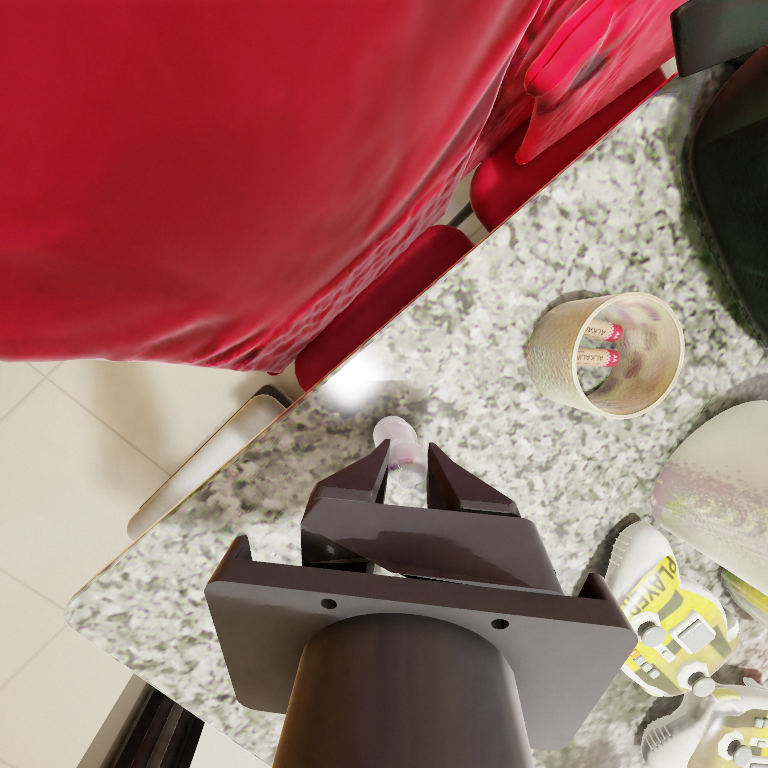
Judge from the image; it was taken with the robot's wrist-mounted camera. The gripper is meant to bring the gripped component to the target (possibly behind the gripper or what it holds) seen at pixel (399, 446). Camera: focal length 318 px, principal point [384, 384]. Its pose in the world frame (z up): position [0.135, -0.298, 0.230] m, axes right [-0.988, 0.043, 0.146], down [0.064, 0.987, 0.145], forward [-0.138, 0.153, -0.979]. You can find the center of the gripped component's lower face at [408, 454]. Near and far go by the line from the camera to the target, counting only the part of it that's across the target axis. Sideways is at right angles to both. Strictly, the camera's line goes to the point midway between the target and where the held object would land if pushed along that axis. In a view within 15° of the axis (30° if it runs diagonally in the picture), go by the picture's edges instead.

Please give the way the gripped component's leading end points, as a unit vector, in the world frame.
[-0.23, -0.46, -0.85]
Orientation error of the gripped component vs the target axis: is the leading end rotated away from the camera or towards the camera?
towards
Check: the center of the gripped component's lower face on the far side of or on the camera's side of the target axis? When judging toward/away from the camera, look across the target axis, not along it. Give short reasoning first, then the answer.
Leading end at [408, 454], target at [399, 446]
Gap along the axis ≈ 28.0 mm
Pushed straight on, it lands at [398, 439]
Its miss has a component of 6.5 px towards the camera
Scale that way ≈ 1.42 px/mm
Offset = 6.5 / 1.42 = 4.6 mm
Answer: camera's side
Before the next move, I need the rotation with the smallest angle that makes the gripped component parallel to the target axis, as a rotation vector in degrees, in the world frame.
[28, -14, 0]
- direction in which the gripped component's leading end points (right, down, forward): [0.08, -0.60, 0.80]
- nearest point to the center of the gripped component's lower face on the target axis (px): [408, 463]
